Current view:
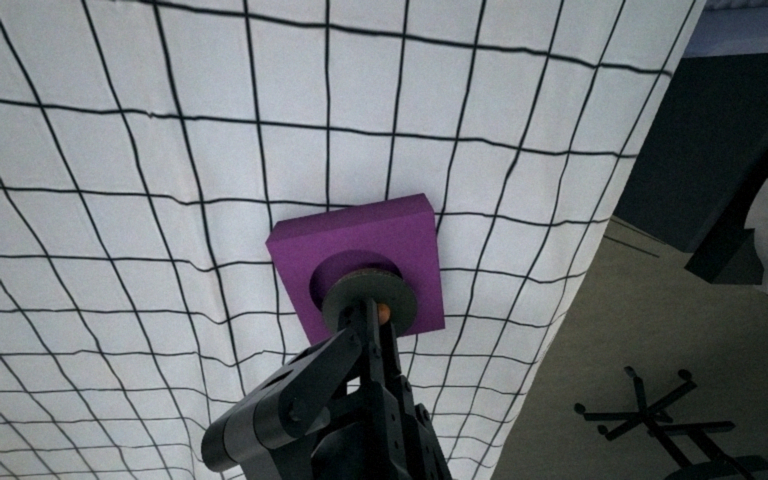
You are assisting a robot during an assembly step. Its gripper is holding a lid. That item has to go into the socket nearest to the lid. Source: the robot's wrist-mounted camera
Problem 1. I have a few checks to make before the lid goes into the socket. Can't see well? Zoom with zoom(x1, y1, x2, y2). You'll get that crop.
zoom(280, 200, 470, 390)
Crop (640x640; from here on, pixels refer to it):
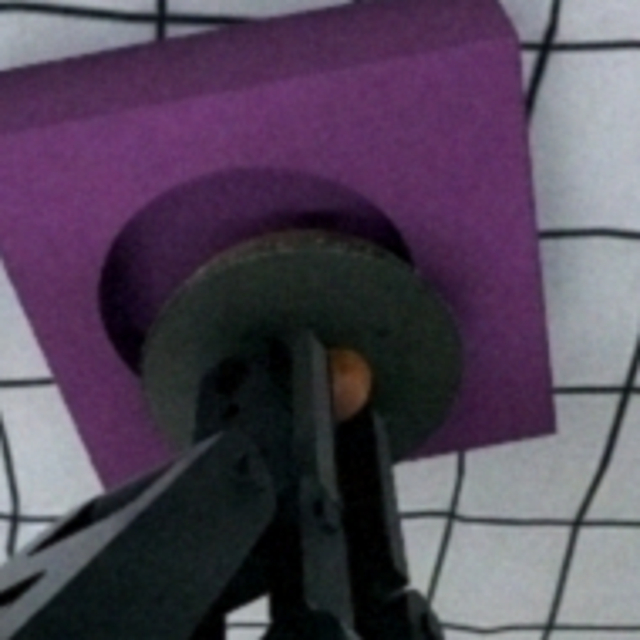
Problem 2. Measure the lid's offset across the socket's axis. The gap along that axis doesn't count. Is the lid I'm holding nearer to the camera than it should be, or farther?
It's farther than it should be.
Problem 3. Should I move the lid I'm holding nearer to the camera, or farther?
I should move it nearer.
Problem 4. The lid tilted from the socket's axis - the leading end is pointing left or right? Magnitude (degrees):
0°
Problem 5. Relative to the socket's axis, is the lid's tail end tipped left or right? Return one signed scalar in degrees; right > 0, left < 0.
0
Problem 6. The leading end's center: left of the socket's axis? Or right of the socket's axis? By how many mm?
right, 7.9 mm
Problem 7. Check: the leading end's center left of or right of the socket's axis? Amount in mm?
right, 7.9 mm
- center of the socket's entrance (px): (260, 302)
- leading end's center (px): (301, 337)
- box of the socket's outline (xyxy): [98, 166, 417, 418]
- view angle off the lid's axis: 41°
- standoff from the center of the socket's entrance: 1.1 mm
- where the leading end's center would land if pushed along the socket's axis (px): (301, 334)
